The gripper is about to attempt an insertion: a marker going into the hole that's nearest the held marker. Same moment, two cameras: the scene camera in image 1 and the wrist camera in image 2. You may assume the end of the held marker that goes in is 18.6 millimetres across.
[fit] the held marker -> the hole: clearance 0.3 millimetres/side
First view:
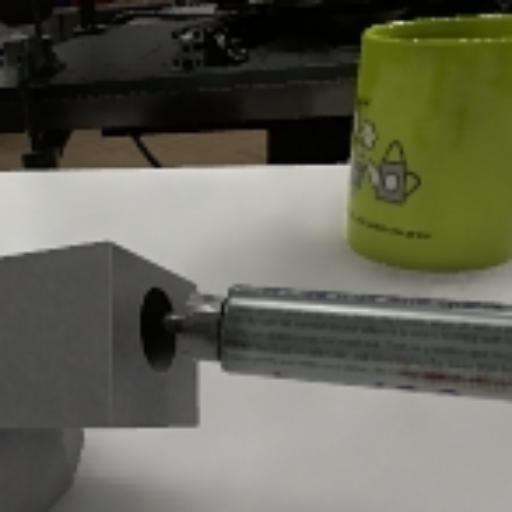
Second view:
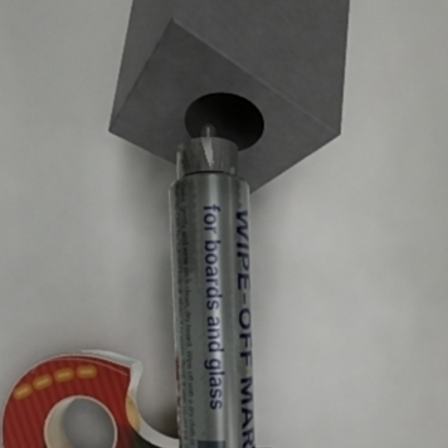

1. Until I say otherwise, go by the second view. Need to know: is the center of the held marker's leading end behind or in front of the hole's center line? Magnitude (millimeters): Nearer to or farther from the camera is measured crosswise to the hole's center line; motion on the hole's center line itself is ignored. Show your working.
The second view: leading end at (207, 124), hole at (223, 125)
The first view: leading end at (162, 322), hole at (159, 330)
Let g be the gap along the axis, d the offset away from the second view's camera, and s the offset to the right in the second view
s ≈ -4.0 mm
In the second view it looks 0.3 mm out along the axis: 0.77 g + 0.64 d + 0.02 s = 0.3
In the first view it looks -1.7 mm across the axis (down is positive): 0.94 d - 0.33 s = -1.7
Solving: g = 3.2 mm, d = -3.2 mm
Answer: 3.2 mm in front
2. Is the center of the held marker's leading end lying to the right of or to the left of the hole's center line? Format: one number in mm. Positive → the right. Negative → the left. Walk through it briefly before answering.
Leading end at (207, 124), hole at (223, 125)
Gap along the axis ≈ 3.1 mm
Pushed straight in, it lands at (208, 112)
Its miss has a component of 16.8 px to the left
Scale that way ≈ 4.25 px/mm
Offset = 16.8 / 4.25 = 4.0 mm
Answer: -4.0
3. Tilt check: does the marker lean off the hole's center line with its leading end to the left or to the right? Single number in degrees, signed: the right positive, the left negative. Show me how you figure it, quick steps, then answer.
Leading end at (207, 124)
50 mm back along its center line: (214, 341)
If it were straight, that would be at (177, 336)
The difference has a component of 37.8 px to the right
At about 4.48 px/mm, that's 37.8 / 4.48 = 8.4 mm
Its tail end leans asin(8.4 / 50) = 10° that way, so its leading end points to the left
Answer: -10
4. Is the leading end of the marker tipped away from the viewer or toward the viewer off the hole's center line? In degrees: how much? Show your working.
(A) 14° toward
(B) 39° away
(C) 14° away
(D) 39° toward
If it were straight, the marker would be seen about 50° from end-on
It's seen about 64° from end-on
Its tail end leans 64 - 50 = 14° away from the viewer, so its leading end points toward the viewer
Answer: A
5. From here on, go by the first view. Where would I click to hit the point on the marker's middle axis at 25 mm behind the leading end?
(281, 332)
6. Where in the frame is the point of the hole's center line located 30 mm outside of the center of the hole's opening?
(294, 320)
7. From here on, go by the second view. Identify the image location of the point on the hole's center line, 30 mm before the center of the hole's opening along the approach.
(208, 242)
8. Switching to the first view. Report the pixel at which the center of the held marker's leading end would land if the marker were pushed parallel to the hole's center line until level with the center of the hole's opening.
(149, 323)
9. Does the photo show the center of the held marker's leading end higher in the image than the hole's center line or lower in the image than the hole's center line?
Higher
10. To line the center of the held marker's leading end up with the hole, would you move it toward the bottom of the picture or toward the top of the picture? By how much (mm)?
1.7 mm down
